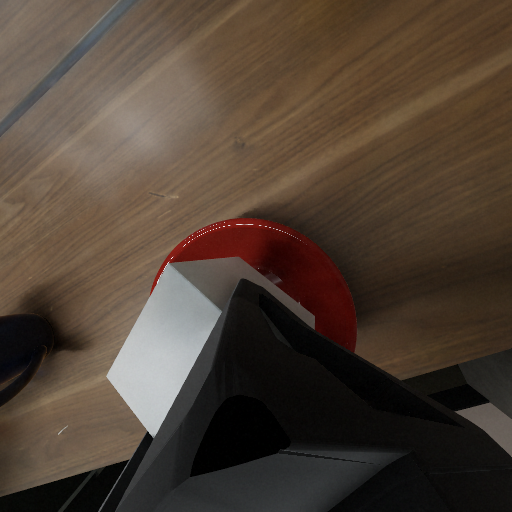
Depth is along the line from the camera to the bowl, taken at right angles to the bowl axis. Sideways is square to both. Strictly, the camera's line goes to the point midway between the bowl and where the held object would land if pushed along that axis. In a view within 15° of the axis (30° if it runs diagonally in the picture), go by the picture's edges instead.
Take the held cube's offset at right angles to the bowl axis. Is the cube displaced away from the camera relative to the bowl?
No
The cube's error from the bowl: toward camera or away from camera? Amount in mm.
Toward camera, 11 mm.
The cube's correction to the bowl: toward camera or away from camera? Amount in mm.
Away from camera, 11 mm.
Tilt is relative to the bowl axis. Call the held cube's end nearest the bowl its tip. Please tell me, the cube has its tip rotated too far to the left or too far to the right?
Too far to the right.
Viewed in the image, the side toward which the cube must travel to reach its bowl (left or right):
Left
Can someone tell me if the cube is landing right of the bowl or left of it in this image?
It's landing right of it.
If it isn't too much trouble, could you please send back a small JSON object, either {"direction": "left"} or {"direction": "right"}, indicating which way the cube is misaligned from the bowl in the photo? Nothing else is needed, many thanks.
{"direction": "right"}
